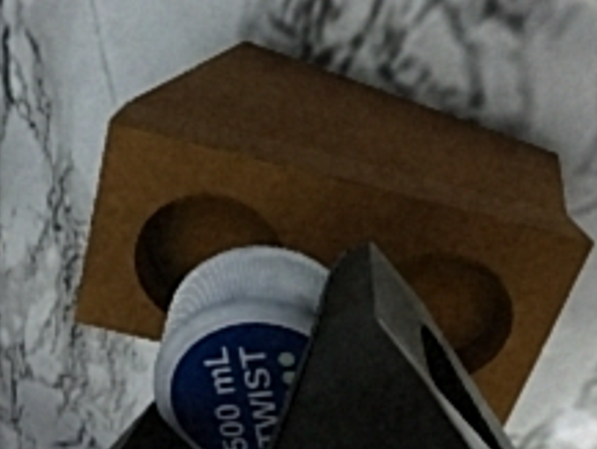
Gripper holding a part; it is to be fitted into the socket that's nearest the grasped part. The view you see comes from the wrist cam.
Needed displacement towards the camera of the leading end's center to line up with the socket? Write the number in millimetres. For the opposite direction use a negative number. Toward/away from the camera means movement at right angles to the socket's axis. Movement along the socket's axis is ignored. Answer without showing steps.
-7.2

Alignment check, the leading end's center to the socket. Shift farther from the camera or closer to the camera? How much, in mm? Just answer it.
Farther, 7.2 mm

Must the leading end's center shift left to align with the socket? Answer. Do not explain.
Yes
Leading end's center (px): [262, 330]
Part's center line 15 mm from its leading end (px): [258, 396]
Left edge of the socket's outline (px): [134, 251]
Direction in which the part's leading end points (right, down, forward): [0.06, -0.33, 0.94]
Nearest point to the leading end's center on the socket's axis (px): [186, 355]
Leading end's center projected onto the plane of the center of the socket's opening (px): [268, 242]
